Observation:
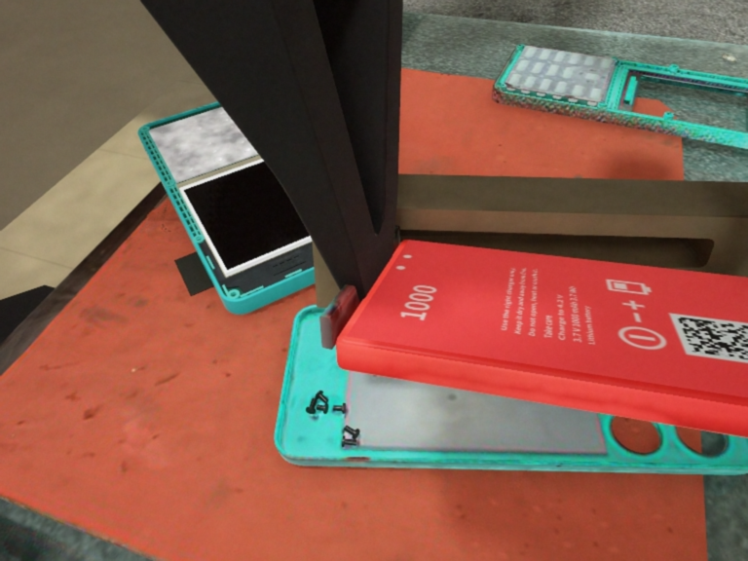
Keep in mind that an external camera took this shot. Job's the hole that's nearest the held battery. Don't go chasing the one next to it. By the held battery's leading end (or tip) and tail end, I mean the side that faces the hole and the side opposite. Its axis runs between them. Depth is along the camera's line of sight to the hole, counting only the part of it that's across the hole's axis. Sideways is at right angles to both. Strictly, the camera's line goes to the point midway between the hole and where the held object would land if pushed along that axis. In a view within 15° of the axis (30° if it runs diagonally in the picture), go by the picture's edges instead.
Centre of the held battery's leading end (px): [555, 265]
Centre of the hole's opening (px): [543, 253]
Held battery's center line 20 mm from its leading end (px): [557, 311]
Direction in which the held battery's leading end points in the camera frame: [0.27, -0.42, 0.87]
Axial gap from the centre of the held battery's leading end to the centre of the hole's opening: 9.5 mm
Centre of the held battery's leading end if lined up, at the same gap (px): [553, 277]
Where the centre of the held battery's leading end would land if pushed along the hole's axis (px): [545, 242]

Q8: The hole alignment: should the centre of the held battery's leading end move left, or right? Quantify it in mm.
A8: 1.2 mm left

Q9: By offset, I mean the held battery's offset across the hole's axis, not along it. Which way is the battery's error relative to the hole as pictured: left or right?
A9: Right

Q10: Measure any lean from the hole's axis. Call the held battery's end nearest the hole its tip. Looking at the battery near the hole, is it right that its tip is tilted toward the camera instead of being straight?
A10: No

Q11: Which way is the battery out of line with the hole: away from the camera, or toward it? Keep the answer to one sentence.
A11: It is out of line toward the camera.

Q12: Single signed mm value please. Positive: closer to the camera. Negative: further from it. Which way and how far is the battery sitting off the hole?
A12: 2.7
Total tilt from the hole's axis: 15.2°
